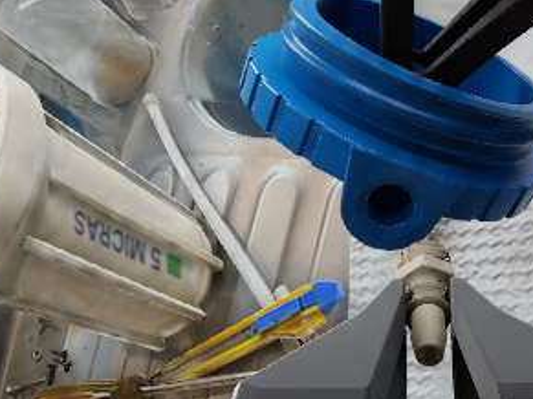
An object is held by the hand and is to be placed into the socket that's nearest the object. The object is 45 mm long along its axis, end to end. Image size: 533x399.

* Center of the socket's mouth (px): [389, 209]
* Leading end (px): [425, 262]
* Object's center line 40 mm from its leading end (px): [429, 344]
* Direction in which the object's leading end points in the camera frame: [0.03, -0.47, 0.88]
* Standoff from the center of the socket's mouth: 18 mm
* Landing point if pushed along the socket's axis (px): [422, 227]
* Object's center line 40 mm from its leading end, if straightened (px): [434, 363]

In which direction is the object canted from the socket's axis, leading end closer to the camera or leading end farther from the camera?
Farther

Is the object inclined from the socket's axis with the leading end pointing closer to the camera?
No

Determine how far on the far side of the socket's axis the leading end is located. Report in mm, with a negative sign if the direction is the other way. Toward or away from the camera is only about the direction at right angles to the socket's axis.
+7

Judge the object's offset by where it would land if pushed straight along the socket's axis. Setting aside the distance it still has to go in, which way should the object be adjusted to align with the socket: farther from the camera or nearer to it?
Nearer

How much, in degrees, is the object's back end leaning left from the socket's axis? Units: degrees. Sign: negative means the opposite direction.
+1

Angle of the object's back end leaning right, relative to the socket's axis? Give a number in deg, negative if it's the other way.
-1
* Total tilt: 8 degrees
